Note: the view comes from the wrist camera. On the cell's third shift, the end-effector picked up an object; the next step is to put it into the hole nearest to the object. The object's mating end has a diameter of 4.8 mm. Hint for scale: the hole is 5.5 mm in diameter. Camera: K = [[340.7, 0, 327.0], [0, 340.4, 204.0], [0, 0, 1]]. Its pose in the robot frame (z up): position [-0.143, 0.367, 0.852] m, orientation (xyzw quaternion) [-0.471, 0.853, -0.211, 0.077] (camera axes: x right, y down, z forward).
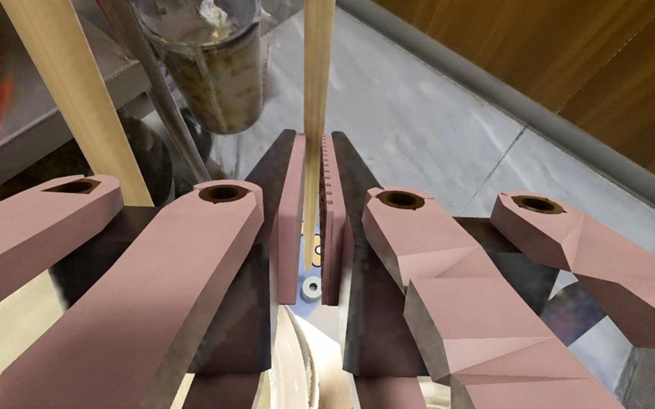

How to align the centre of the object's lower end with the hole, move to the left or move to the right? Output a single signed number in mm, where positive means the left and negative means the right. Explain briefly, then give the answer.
Bottom at [307, 269], hole at [313, 286]
Gap along the axis ≈ 6.4 mm
Pushed straight in, it lands at [307, 272]
Its miss has a component of 6.3 px to the left
Scale that way ≈ 1.46 px/mm
Offset = 6.3 / 1.46 = 4.3 mm
Answer: -4.3
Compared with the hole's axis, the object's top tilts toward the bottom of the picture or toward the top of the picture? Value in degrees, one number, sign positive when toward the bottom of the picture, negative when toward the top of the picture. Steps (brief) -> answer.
Bottom at [307, 269]
50 mm back along its center line: [308, 242]
If it were straight, that would be at [308, 245]
The difference has a component of 3.5 px toward the top of the picture
At about 1.74 px/mm, that's 3.5 / 1.74 = 2.0 mm
Its top leans asin(2.0 / 50) = 2° that way, so its bottom points toward the bottom of the picture
Answer: -2
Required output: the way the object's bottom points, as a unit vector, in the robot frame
[-0.04, 0.02, -1.00]
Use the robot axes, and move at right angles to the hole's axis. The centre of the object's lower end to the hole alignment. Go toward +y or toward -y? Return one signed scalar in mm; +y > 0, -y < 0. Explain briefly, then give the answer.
Move to the right ≈ 4.3 mm, along [-0.55, -0.84, 0.00]
Move toward the bottom of the picture ≈ 10.1 mm, along [-0.84, 0.55, 0.00]
y: 4.3 × -0.84 + 10.1 × 0.55 = 1.9 mm
Answer: 1.9
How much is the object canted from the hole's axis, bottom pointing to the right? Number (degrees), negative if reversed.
0
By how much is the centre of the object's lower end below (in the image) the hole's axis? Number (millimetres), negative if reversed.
-10.1
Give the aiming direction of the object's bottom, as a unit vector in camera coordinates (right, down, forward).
[-0.07, 0.47, 0.88]
